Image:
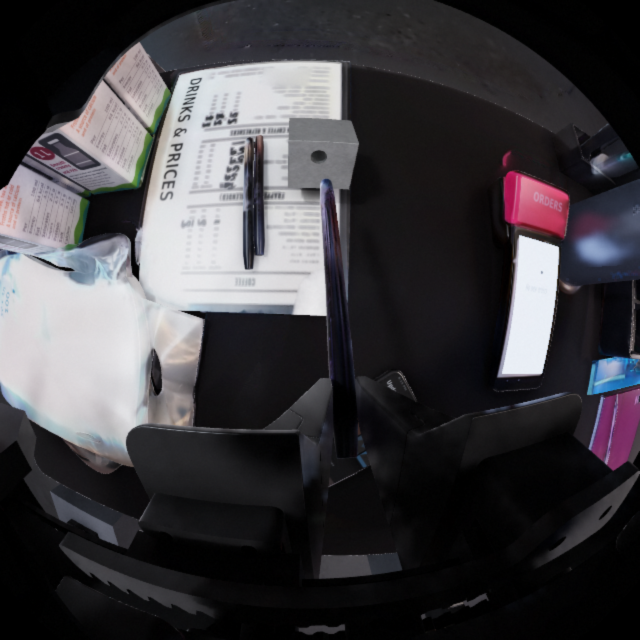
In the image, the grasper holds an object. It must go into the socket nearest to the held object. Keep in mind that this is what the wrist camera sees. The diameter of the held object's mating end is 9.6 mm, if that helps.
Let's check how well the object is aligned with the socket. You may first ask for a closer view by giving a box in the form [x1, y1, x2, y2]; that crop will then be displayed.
[270, 130, 370, 230]
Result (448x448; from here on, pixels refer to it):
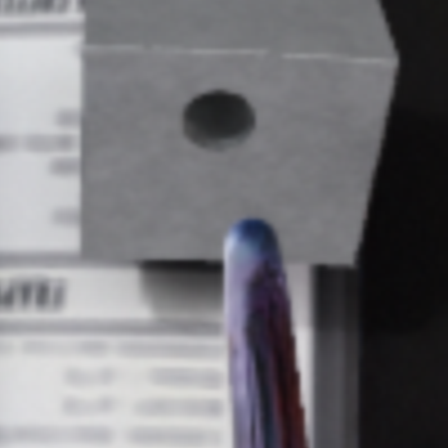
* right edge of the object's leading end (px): (277, 234)
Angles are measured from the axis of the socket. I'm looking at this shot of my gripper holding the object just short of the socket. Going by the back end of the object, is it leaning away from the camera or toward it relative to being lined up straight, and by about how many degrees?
Toward the camera, 6°
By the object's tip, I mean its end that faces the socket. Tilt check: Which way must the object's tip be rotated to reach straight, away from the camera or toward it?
The tip must be rotated 6° toward the camera.
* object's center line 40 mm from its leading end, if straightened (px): (274, 421)
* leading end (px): (251, 237)
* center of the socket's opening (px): (218, 121)
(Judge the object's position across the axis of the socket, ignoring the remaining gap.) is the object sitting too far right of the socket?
yes
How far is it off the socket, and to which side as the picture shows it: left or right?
3 mm to the right
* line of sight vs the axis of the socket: 33°
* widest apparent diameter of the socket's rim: 76 px
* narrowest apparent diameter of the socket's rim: 59 px
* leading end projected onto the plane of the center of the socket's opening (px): (234, 116)
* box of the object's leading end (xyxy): [224, 215, 277, 257]
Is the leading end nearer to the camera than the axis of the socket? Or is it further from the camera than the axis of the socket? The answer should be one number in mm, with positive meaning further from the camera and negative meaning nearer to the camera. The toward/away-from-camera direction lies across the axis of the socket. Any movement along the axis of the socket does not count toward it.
-1
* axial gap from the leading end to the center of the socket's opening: 35 mm
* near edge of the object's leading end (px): (248, 215)
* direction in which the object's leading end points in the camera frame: [-0.04, -0.87, 0.49]
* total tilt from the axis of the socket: 6°
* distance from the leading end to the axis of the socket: 3 mm
